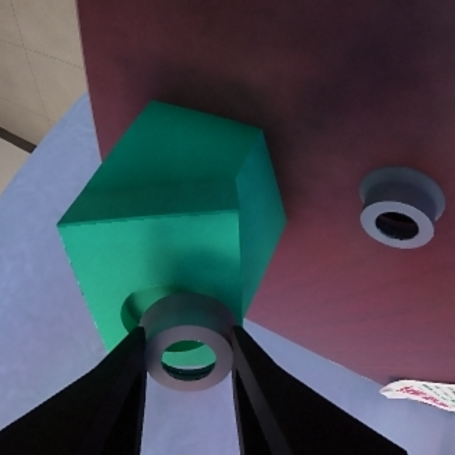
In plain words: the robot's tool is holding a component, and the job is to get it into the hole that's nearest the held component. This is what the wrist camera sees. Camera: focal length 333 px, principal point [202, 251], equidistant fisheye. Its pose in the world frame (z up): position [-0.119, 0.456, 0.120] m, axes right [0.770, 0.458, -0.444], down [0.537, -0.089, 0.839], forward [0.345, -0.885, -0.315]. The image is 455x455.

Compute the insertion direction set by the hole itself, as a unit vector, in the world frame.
[0.00, -0.66, -0.75]
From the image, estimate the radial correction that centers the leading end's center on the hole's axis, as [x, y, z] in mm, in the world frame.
[-6.5, -3.5, 3.1]
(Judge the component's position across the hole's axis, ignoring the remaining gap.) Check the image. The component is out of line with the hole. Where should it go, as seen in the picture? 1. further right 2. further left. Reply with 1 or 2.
2
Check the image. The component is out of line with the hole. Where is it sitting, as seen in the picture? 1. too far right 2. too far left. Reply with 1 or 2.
1
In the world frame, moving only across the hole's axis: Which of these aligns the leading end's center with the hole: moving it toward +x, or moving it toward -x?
-x
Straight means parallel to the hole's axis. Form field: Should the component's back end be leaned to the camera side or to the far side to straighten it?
The back end should be leaned 13° to the far side.
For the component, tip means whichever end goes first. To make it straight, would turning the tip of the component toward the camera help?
Yes
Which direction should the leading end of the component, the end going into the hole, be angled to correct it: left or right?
right
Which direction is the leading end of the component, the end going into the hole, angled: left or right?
left
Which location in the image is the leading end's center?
[188, 335]
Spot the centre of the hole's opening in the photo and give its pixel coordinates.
[169, 321]
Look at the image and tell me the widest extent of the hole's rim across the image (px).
99 px
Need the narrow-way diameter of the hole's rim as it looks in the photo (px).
67 px
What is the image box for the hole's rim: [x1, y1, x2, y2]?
[120, 283, 219, 352]
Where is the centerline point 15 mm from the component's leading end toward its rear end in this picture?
[188, 361]
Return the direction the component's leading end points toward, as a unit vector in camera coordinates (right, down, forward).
[-0.03, -0.38, 0.92]
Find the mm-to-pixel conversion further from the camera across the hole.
1.7
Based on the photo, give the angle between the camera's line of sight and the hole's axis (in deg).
47°
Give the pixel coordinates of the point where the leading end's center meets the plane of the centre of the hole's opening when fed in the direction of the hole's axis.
[189, 323]
